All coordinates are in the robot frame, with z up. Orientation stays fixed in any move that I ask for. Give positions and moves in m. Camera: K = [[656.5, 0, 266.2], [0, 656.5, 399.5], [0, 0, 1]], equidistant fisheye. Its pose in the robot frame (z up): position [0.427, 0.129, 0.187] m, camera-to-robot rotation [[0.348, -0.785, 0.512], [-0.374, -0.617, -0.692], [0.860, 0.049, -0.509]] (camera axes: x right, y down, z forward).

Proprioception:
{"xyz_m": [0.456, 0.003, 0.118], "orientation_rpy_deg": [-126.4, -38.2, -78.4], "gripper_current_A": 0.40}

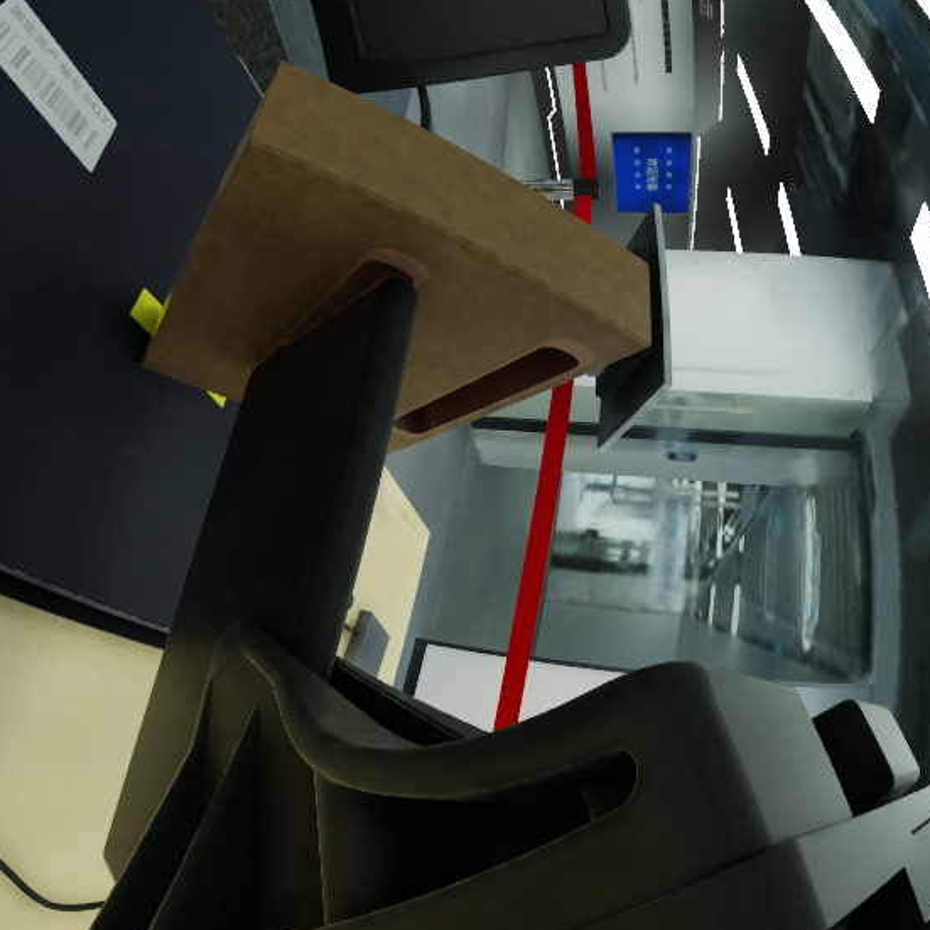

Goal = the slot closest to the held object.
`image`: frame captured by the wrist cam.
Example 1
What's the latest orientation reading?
[-126.4, -38.2, -78.4]

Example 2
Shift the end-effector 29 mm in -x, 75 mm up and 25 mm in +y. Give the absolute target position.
[0.427, 0.028, 0.193]

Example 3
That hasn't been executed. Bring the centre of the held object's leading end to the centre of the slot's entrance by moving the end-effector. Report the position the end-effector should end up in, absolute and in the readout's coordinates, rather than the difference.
[0.457, 0.001, 0.116]
